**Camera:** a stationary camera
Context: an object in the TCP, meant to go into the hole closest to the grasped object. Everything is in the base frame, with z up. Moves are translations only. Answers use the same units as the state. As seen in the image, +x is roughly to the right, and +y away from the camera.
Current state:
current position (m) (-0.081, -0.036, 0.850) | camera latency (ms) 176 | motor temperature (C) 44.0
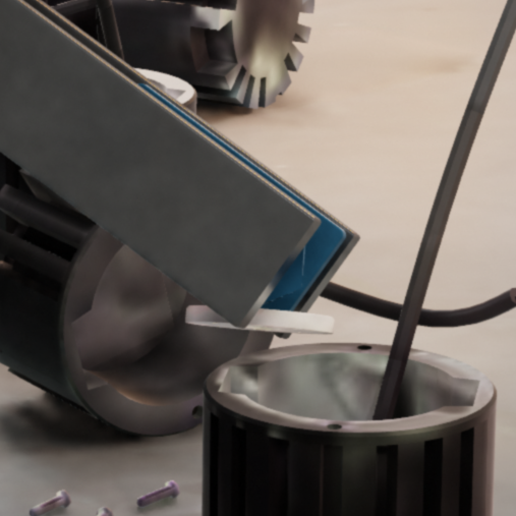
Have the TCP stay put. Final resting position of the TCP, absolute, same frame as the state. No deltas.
(-0.081, -0.036, 0.850)
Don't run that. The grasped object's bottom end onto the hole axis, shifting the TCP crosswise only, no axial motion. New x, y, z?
(-0.065, -0.037, 0.850)
